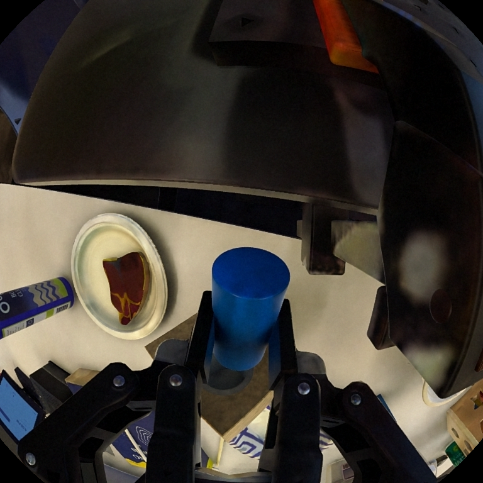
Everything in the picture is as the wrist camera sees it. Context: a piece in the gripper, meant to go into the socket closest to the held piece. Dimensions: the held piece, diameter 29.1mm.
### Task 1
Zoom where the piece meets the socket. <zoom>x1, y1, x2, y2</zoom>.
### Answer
<zoom>150, 230, 340, 420</zoom>
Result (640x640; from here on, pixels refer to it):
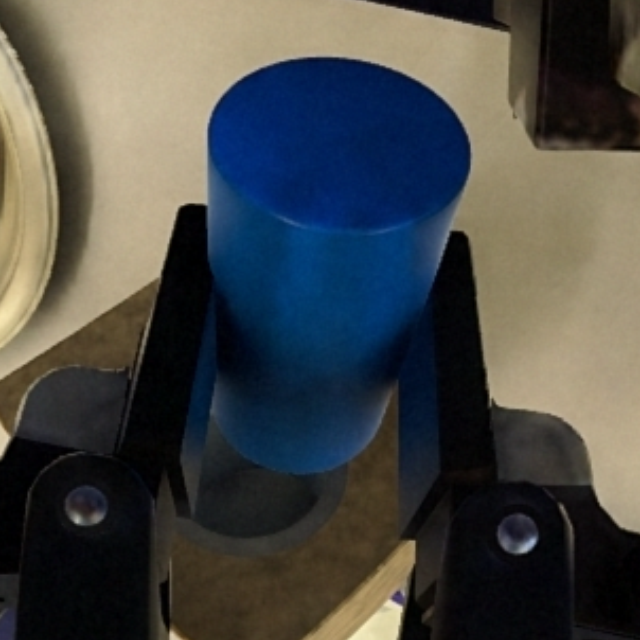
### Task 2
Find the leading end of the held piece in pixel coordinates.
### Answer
(297, 398)
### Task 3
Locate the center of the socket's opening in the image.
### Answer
(246, 465)
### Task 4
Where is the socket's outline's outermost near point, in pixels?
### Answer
(254, 537)
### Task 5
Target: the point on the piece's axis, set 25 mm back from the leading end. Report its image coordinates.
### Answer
(310, 315)
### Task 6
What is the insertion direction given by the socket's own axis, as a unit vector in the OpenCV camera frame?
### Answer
[0.02, 0.85, 0.52]
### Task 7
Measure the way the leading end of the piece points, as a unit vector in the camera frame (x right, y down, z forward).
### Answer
[-0.08, 0.83, 0.54]
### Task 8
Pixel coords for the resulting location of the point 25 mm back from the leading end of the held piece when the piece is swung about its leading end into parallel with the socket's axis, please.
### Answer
(292, 311)
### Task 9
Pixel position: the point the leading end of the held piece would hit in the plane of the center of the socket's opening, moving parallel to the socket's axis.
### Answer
(301, 458)
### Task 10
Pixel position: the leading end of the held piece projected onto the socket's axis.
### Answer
(234, 405)
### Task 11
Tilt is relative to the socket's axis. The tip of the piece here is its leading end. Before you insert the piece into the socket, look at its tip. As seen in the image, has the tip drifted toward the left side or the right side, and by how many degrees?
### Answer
The left side, 6 degrees
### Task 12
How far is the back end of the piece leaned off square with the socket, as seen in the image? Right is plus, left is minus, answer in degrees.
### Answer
6°
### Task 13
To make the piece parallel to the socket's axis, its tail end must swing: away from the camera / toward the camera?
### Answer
away
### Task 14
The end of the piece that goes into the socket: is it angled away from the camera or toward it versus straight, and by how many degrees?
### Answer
Away from the camera, 3°
